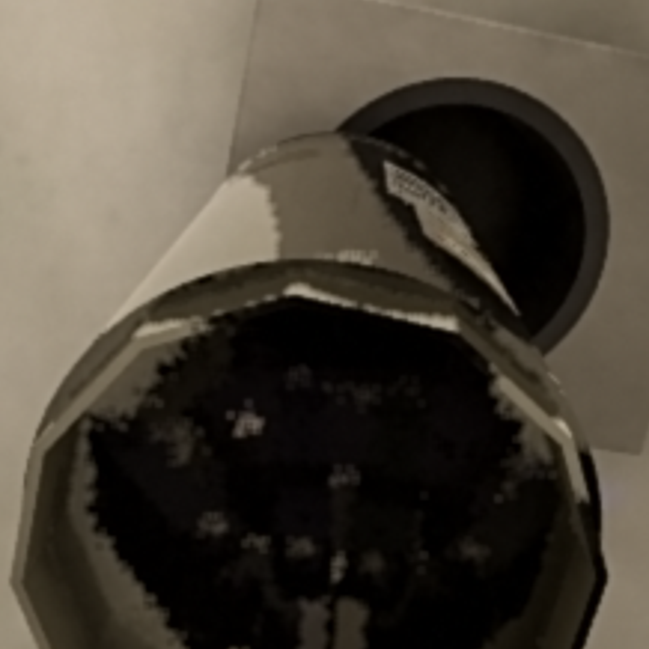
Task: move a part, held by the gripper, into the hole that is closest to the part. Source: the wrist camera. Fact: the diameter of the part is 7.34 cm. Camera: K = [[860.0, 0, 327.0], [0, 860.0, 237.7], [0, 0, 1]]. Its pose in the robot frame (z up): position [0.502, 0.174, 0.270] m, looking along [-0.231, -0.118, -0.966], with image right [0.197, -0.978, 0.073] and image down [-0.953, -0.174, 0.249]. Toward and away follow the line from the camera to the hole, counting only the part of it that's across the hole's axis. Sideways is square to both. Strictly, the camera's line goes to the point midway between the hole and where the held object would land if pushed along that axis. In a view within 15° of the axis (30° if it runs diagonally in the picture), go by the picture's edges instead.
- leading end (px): [332, 270]
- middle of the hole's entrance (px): [450, 242]
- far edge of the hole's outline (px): [508, 354]
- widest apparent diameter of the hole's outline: 278 px
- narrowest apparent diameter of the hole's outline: 261 px
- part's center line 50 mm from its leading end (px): [326, 336]
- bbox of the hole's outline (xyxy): [312, 103, 585, 370]
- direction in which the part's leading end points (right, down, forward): [0.03, -0.24, 0.97]
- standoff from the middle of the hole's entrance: 6.6 mm
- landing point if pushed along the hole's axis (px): [330, 263]
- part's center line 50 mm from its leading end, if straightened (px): [351, 339]

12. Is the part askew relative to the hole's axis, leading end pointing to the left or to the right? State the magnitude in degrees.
right, 5°

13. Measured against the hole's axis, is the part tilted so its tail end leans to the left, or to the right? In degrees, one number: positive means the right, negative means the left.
-5

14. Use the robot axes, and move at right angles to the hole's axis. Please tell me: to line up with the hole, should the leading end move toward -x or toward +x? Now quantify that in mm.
+x, 11.8 mm

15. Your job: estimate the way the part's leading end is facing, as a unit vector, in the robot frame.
[0.01, -0.10, -0.99]

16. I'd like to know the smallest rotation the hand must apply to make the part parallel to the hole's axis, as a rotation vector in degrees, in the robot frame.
[6, 0, 0]

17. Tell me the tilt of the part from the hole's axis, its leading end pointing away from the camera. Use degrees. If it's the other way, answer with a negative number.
3

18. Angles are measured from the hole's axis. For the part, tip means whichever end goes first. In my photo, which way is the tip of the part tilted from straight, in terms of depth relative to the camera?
Away from the camera
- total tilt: 6°
